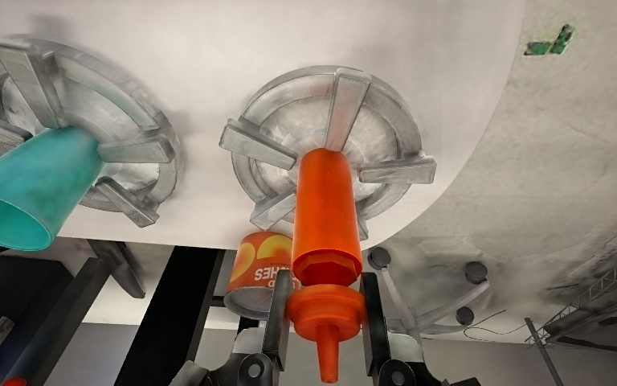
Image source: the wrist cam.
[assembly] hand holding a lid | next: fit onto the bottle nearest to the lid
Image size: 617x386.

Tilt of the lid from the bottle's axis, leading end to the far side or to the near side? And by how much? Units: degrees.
near side, 1 degree

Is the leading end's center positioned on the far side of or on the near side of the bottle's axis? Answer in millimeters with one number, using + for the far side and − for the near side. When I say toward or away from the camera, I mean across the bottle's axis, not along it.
0

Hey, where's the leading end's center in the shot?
x=326, y=303

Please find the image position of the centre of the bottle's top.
x=326, y=277

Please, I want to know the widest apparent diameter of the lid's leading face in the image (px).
79 px

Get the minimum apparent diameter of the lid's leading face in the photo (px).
36 px

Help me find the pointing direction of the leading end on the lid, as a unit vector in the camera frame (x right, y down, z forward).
[0.04, -0.69, 0.72]

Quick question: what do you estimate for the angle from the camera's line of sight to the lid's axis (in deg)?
65 degrees

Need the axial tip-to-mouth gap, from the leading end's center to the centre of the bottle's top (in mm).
13 mm

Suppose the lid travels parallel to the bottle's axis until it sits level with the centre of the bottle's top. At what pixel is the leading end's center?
x=326, y=277

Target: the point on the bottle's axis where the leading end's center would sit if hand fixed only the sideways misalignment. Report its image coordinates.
x=326, y=302

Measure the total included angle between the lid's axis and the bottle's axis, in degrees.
1 degree
